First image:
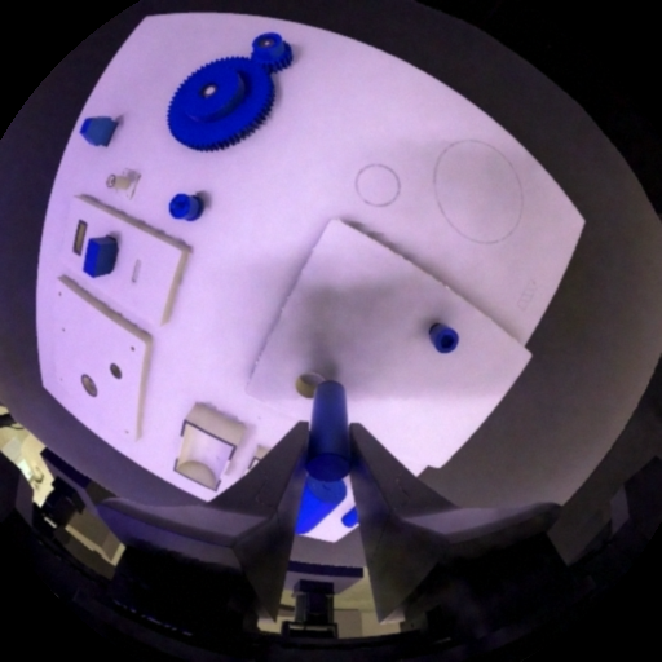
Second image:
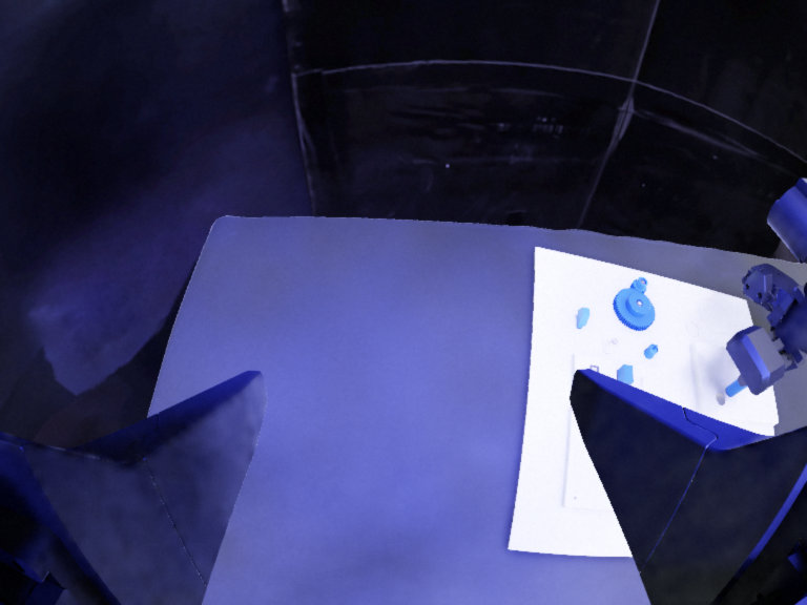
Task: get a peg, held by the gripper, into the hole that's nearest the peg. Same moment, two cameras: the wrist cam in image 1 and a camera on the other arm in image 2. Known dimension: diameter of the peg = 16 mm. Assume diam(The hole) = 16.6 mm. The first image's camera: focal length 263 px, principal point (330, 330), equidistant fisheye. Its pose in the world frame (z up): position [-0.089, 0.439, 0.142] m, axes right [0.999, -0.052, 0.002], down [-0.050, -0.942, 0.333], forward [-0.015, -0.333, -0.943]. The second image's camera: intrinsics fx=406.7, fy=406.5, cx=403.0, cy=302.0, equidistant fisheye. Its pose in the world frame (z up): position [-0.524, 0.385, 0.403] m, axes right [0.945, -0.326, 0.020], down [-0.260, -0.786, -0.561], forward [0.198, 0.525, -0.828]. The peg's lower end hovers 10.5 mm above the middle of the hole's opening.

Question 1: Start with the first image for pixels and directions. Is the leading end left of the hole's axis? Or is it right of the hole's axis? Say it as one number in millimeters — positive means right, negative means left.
10
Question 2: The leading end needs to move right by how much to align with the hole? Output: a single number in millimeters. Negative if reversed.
-10
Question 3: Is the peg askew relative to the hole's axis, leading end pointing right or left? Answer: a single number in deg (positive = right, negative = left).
1
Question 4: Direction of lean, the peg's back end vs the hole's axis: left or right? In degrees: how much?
Left, 1°
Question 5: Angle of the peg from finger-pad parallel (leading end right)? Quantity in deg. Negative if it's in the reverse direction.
2
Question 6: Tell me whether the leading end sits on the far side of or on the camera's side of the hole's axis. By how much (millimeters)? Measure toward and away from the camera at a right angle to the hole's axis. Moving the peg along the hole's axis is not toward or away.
Camera's side, 3 mm
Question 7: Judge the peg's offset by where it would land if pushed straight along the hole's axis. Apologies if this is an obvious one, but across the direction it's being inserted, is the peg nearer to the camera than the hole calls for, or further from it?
nearer
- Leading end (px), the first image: (330, 393)
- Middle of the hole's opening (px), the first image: (310, 385)
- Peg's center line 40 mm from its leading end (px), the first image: (328, 449)
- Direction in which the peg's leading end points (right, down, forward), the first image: [0.01, -0.33, 0.94]
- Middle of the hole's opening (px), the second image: (720, 399)
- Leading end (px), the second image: (729, 391)
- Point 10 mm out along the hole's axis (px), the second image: (725, 396)
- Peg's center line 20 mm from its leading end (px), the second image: (739, 385)
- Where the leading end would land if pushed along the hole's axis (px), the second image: (724, 395)
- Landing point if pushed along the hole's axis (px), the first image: (330, 383)
